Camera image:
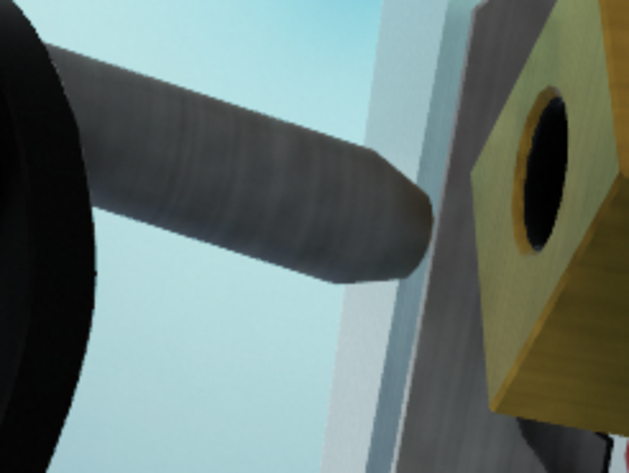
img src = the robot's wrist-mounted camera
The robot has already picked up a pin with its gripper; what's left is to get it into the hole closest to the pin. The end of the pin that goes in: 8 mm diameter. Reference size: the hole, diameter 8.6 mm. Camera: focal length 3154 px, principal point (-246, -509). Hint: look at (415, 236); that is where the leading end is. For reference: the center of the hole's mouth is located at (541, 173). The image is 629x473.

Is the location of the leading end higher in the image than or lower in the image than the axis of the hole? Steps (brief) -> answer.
Leading end at (415, 236), hole at (541, 173)
Gap along the axis ≈ 8.0 mm
Pushed straight in, it lands at (550, 263)
Its miss has a component of 87.2 px toward the bottom of the picture
Scale that way ≈ 17.36 px/mm
Offset = 87.2 / 17.36 = 5.0 mm
=> Lower
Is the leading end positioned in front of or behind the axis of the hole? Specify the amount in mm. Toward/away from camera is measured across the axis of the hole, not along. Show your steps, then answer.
Leading end at (415, 236), hole at (541, 173)
Gap along the axis ≈ 8.0 mm
Pushed straight in, it lands at (550, 263)
Its miss has a component of 22.3 px toward the viewer
Scale that way ≈ 4.96 px/mm
Offset = 22.3 / 4.96 = 4.5 mm
=> 4.5 mm in front
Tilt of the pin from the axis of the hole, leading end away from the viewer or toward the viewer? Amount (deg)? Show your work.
If it were straight, the pin would be seen about 76° from end-on
It's seen about 67° from end-on
Its back end leans 76 - 67 = 9° toward the viewer, so its leading end points away from the viewer
=> 9° away
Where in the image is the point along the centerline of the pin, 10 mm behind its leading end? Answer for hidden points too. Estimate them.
(257, 185)
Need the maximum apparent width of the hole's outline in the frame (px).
150
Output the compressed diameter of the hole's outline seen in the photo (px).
43
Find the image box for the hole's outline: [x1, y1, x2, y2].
[518, 98, 565, 248]
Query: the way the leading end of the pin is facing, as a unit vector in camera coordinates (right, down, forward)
[0.94, 0.33, 0.13]
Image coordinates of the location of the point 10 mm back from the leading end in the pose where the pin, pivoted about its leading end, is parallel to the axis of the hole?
(245, 202)
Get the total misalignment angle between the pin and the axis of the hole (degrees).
11
